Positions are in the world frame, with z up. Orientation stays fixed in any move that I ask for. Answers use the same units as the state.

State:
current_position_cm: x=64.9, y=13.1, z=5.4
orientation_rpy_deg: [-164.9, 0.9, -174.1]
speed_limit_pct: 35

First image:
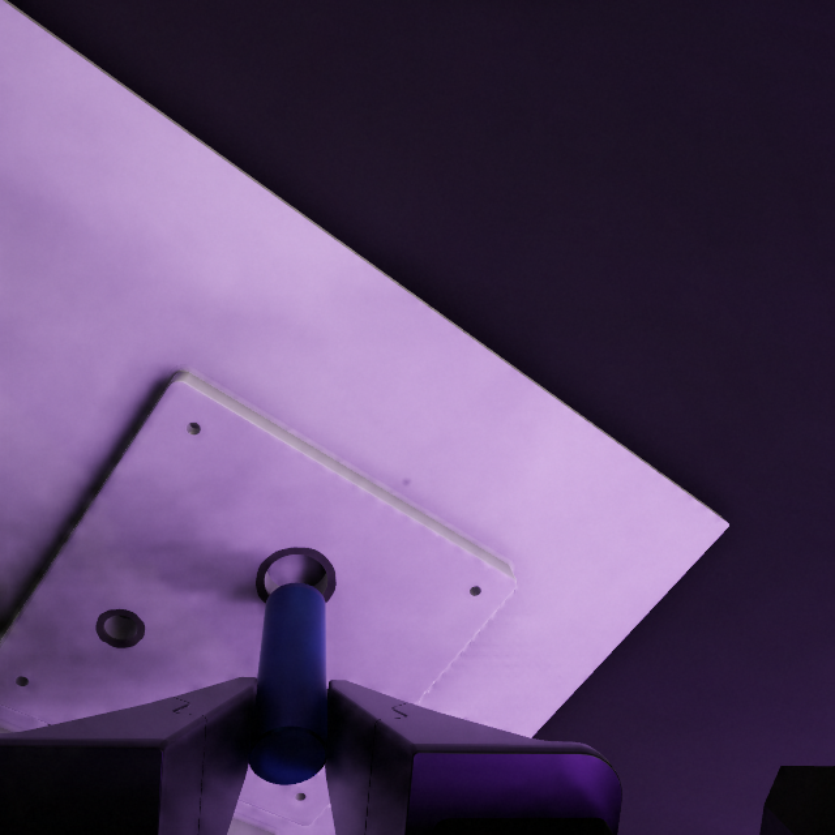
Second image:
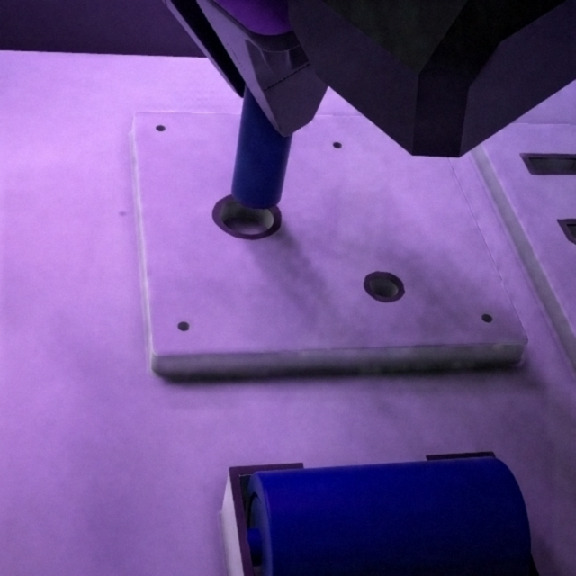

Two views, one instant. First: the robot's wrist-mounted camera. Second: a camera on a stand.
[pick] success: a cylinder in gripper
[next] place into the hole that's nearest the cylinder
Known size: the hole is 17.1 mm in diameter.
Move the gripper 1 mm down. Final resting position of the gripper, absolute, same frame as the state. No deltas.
x=64.9, y=13.1, z=5.3
